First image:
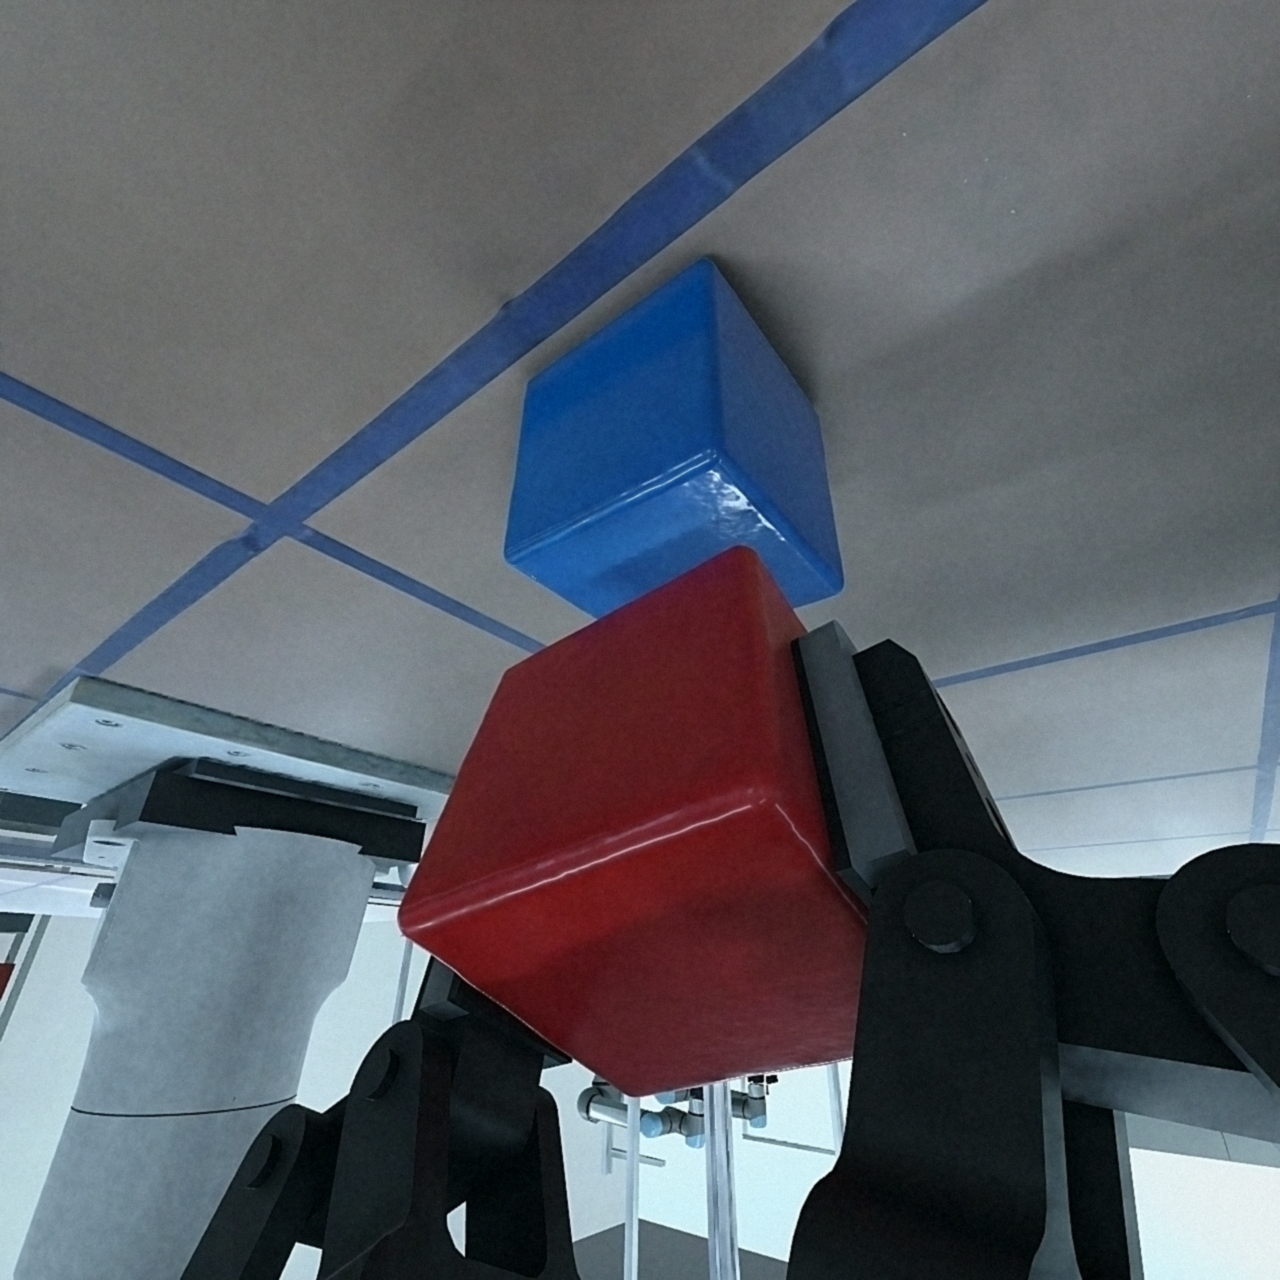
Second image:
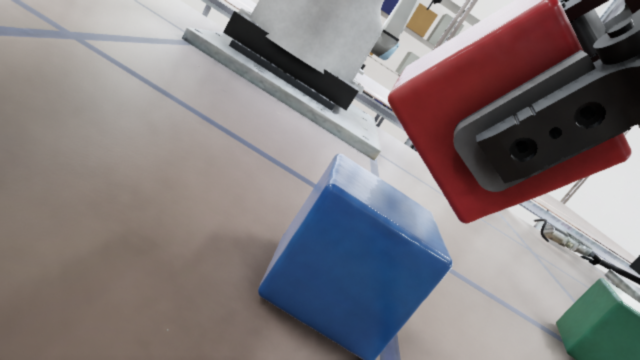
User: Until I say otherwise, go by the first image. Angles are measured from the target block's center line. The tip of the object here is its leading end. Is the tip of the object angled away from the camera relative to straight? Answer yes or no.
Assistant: yes

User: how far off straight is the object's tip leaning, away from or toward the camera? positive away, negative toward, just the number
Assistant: +28°

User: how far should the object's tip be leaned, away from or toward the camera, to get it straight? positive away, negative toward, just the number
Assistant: -28°

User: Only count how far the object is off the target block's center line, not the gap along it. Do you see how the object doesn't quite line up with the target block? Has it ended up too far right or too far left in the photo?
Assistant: It's ended up too far right.

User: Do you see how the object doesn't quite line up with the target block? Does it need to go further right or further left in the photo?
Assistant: It needs to go further left.

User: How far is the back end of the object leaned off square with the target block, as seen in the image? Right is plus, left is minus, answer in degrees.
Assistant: -3°

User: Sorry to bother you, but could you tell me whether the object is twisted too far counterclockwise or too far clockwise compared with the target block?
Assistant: Clockwise

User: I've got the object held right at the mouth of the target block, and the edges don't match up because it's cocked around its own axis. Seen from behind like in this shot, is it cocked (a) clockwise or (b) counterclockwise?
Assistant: a
